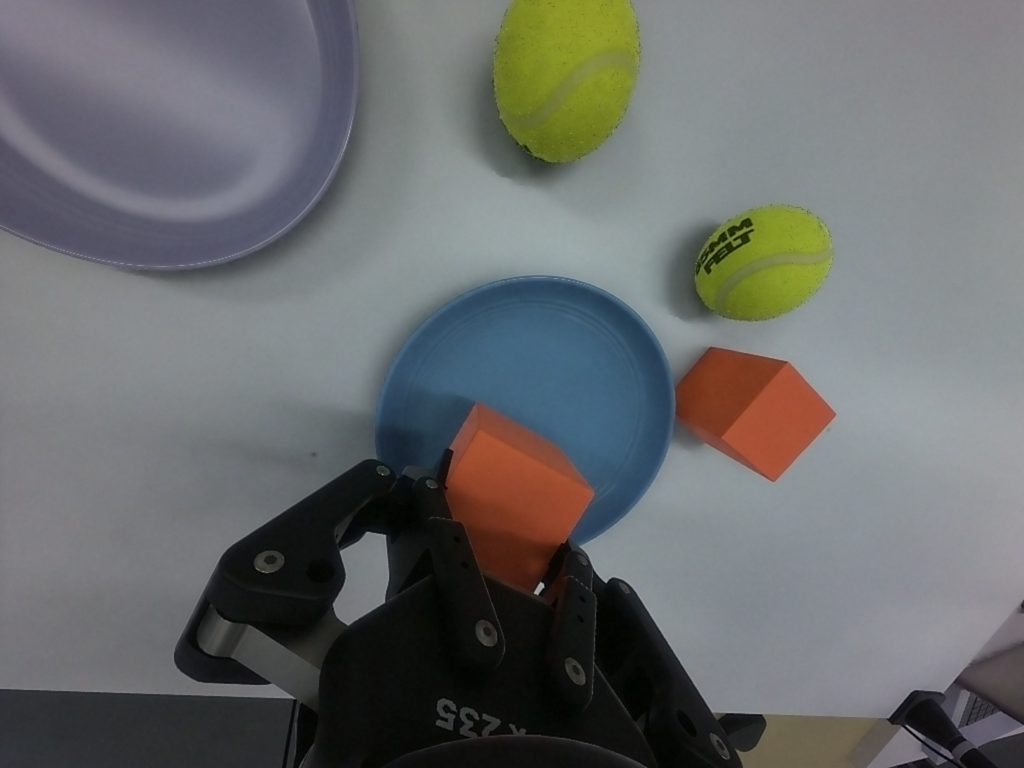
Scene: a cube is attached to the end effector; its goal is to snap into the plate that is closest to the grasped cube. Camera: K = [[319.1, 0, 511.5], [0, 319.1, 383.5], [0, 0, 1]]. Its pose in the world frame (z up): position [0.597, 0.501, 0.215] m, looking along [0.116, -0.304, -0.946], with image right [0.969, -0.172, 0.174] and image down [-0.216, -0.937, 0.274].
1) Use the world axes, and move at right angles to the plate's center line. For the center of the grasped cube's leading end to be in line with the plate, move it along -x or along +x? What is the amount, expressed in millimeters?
+x, 31.6 mm

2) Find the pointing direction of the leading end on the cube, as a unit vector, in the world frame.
[0.02, -0.17, -0.99]

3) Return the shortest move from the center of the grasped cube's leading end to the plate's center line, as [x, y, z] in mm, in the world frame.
[31.6, 7.4, 0.0]

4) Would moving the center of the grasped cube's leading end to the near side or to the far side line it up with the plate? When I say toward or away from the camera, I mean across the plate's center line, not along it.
near side

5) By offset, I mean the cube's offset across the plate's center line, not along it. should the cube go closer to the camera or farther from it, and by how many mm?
closer to the camera, 2.2 mm

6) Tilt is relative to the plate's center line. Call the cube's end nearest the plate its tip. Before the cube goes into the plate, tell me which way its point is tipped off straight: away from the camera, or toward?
Away

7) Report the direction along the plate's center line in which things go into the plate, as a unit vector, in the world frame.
[0.00, 0.00, -1.00]

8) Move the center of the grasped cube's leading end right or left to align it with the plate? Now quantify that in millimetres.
right, 32.4 mm

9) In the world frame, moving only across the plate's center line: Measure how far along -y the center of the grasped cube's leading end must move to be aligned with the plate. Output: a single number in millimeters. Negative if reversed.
-7.4
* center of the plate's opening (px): (536, 436)
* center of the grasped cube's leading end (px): (493, 467)
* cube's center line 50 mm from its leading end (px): (500, 507)
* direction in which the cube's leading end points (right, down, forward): [-0.12, -0.12, 0.99]
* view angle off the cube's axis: 22°
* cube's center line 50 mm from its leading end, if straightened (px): (506, 522)
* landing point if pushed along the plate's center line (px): (491, 458)
